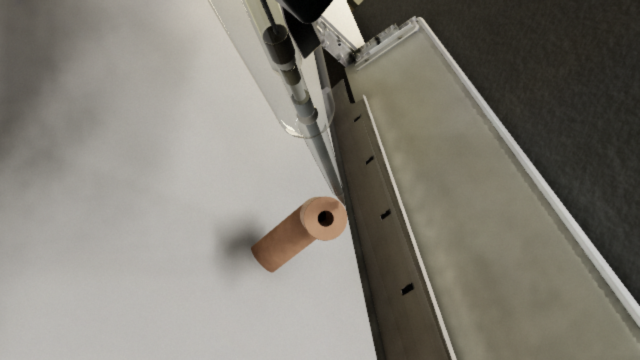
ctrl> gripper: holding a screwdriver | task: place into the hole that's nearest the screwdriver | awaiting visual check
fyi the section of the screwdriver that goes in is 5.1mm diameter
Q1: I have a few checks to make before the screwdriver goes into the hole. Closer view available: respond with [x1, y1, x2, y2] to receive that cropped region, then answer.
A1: [280, 140, 380, 240]
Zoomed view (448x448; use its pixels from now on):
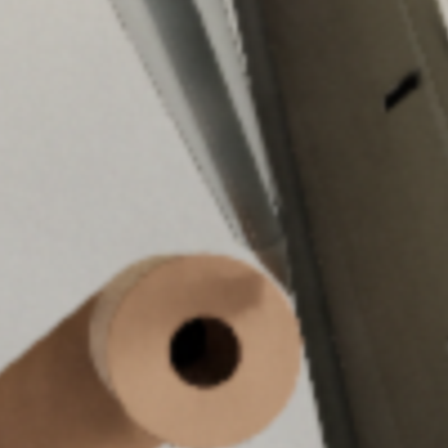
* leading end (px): [283, 283]
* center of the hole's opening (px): [205, 352]
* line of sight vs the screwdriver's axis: 20°
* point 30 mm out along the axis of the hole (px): [248, 373]
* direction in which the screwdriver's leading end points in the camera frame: [0.18, 0.37, 0.91]

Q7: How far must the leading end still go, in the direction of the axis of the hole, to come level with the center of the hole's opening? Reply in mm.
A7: Hard to tell from nearly end-on: probably 0 to 8 mm. A side view would help.
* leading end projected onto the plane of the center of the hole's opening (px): [279, 282]
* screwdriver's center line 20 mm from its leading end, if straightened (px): [321, 286]

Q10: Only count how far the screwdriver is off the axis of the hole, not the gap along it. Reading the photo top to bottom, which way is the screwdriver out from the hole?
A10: Toward the top

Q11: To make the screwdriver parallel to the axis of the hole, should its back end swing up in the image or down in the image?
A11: down

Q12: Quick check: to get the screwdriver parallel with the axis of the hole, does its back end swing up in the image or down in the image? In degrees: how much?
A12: 19° down
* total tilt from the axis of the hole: 25°
